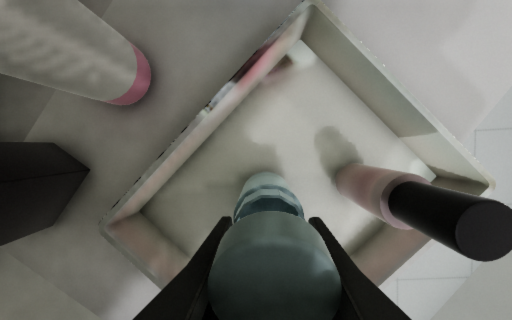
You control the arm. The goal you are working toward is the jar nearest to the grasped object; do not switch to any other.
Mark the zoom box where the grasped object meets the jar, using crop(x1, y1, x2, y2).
crop(170, 90, 400, 320)
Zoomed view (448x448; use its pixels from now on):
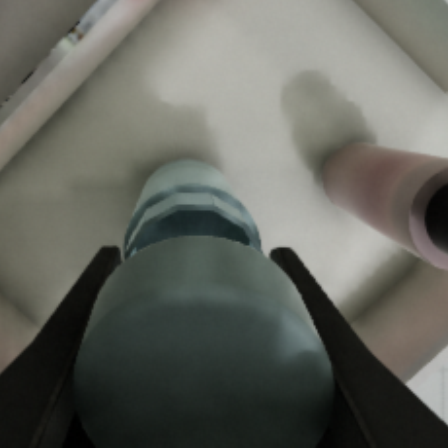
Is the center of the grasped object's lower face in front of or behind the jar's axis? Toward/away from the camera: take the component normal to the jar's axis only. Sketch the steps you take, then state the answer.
Leading end at [198, 327], jar at [194, 273]
Gap along the axis ≈ 19.2 mm
Pushed straight on, it lands at [193, 282]
Its miss has a component of 8.5 px away from the viewer
Scale that way ≈ 3.87 px/mm
Offset = 8.5 / 3.87 = 2.2 mm
Answer: Behind
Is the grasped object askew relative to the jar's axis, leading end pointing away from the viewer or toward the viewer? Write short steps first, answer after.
Leading end at [198, 327]
10 mm back along its center line: [200, 370]
If it were straight, that would be at [201, 361]
The difference has a component of 9.3 px away from the viewer
At about 5.51 px/mm, that's 9.3 / 5.51 = 1.7 mm
Its back end leans asin(1.7 / 10) = 10° that way, so its leading end points toward the viewer
Answer: Toward
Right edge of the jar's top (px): [266, 267]
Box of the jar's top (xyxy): [123, 204, 265, 341]
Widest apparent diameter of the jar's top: 143 px
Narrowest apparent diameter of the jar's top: 137 px
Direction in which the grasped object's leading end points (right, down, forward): [0.04, -0.25, 0.97]
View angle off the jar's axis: 25°
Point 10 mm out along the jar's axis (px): [196, 293]
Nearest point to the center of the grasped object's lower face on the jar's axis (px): [199, 316]
